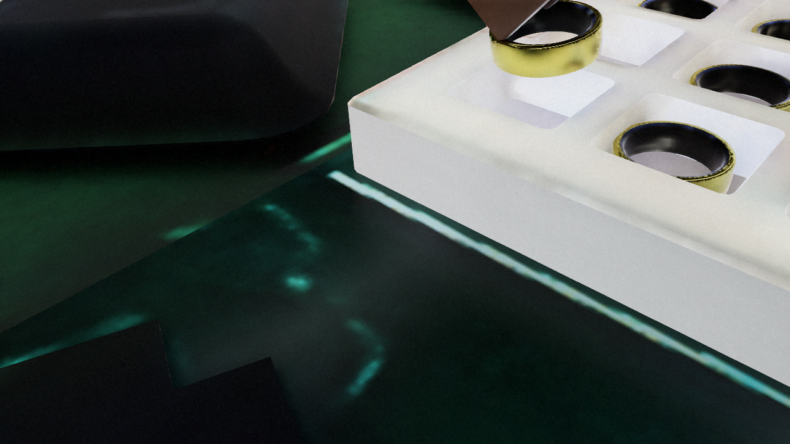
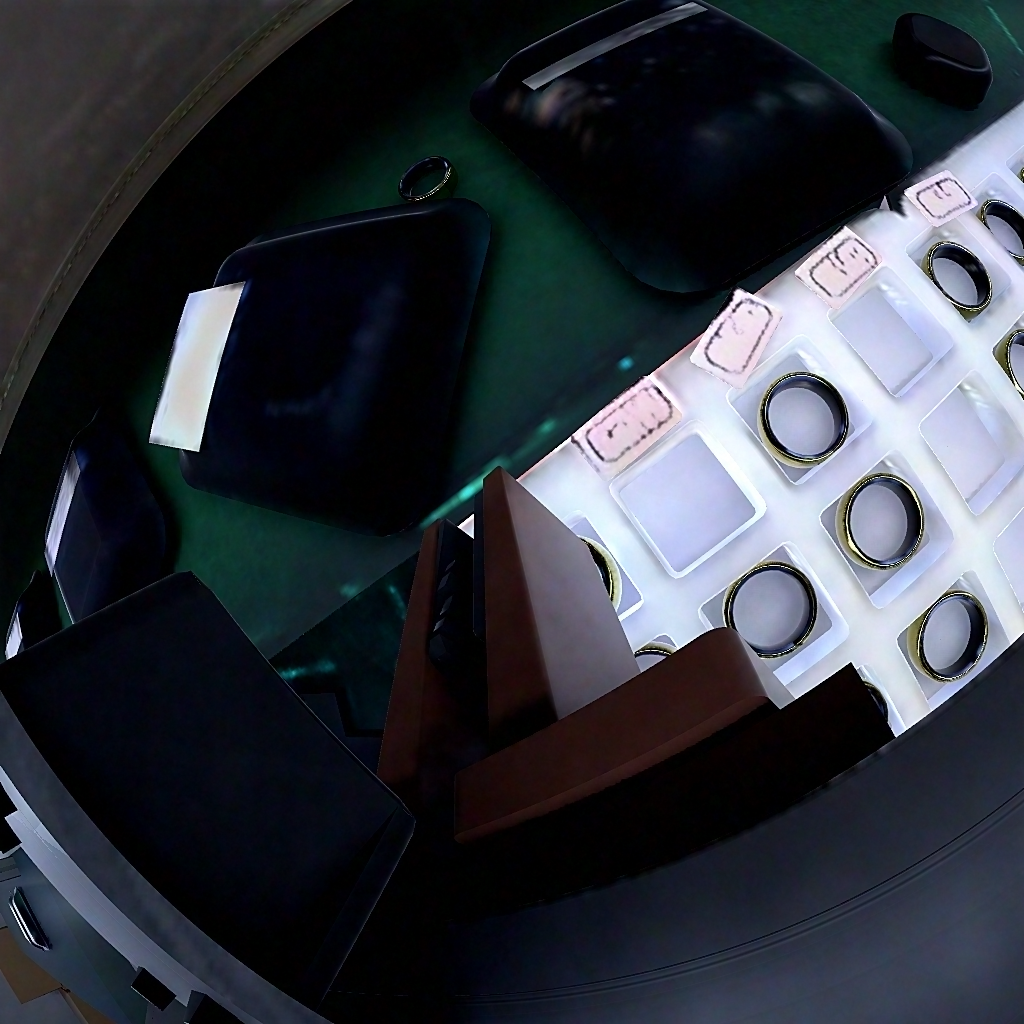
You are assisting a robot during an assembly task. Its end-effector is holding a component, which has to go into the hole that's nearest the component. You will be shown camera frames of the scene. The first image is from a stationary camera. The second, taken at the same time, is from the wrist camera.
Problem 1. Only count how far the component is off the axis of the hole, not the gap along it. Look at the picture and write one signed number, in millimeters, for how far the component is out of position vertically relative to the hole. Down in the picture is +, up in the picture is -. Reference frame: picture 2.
-0.6 mm
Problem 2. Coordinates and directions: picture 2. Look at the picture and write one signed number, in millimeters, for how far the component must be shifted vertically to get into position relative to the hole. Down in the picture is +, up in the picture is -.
+0.6 mm
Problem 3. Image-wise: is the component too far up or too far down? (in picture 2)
Too far up
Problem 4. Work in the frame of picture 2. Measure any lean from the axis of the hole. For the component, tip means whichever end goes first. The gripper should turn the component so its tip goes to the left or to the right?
So the tip goes to the left.
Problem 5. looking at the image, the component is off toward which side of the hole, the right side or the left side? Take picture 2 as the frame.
the right side
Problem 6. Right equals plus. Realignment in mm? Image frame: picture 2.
-3.1 mm
